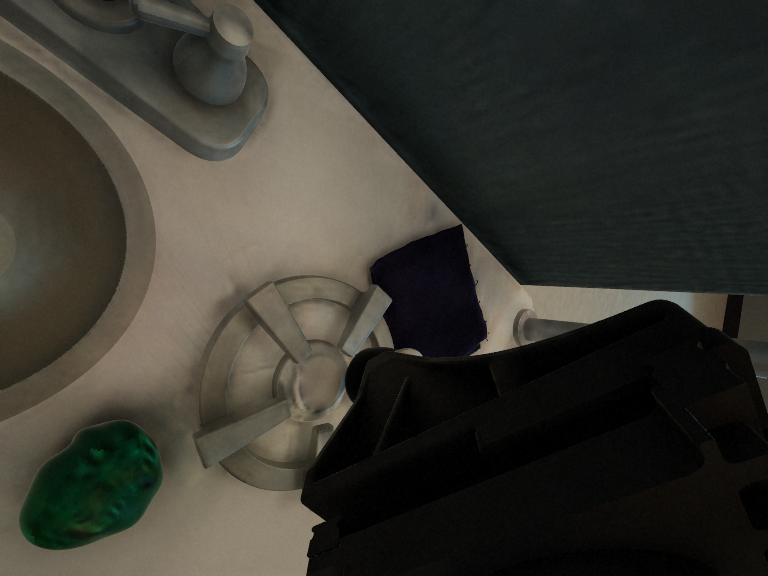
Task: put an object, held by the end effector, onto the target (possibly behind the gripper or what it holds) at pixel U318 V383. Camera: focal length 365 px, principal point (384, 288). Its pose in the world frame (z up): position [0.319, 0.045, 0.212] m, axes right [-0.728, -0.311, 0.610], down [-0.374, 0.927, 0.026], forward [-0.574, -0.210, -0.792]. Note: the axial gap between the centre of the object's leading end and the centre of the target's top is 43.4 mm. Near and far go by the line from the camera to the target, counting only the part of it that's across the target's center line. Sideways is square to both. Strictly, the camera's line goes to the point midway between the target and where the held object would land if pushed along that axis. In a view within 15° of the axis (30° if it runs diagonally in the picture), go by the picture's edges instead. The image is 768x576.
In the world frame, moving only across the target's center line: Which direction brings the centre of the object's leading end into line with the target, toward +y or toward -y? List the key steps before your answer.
Move toward the bottom of the picture ≈ 14.7 mm, along [0.10, 0.99, 0.00]
Move further from the camera ≈ 1.2 mm, along [-0.99, 0.10, 0.00]
y: 14.7 × 0.99 + 1.2 × 0.1 = 14.7 mm
So: +y
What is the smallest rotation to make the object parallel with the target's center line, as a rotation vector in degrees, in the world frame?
[-11, 6, 0]
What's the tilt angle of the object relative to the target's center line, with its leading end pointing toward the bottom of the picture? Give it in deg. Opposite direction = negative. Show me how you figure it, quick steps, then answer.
Leading end at (368, 375)
10 mm back along its center line: (381, 376)
If it were straight, that would be at (379, 379)
The difference has a component of 4.1 px toward the top of the picture
At about 2.04 px/mm, that's 4.1 / 2.04 = 2.0 mm
Its tail end leans asin(2.0 / 10) = 12° that way, so its leading end points toward the bottom of the picture
So: 12
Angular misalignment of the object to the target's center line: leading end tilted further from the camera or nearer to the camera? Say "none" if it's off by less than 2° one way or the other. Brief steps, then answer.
Leading end at (368, 375)
10 mm back along its center line: (381, 376)
If it were straight, that would be at (379, 379)
The difference has a component of 1.3 px further from the camera
At about 1.54 px/mm, that's 1.3 / 1.54 = 0.8 mm
Its tail end leans asin(0.8 / 10) = 5° that way, so its leading end points nearer to the camera
So: Nearer
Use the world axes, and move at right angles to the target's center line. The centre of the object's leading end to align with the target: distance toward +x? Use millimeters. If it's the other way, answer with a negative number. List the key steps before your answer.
Move toward the bottom of the picture ≈ 14.7 mm, along [0.10, 0.99, 0.00]
Move further from the camera ≈ 1.2 mm, along [-0.99, 0.10, 0.00]
x: 14.7 × 0.1 + 1.2 × -0.99 = 0.3 mm
So: 0.3
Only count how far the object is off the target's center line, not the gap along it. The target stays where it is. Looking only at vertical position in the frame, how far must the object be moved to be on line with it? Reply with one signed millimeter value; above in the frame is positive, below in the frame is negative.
-14.7 mm
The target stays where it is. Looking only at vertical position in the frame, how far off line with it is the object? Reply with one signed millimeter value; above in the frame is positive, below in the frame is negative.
+14.7 mm
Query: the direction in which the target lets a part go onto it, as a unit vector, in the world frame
[0.00, 0.00, -1.00]
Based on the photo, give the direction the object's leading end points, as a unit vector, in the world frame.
[0.10, 0.19, -0.98]
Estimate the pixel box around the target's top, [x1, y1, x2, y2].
[291, 354, 343, 413]
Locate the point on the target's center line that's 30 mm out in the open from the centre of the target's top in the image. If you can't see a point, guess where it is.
(344, 396)
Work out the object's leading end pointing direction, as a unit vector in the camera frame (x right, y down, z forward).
[-0.73, 0.11, 0.67]
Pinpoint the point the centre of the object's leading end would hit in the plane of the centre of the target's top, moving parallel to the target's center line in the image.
(327, 360)
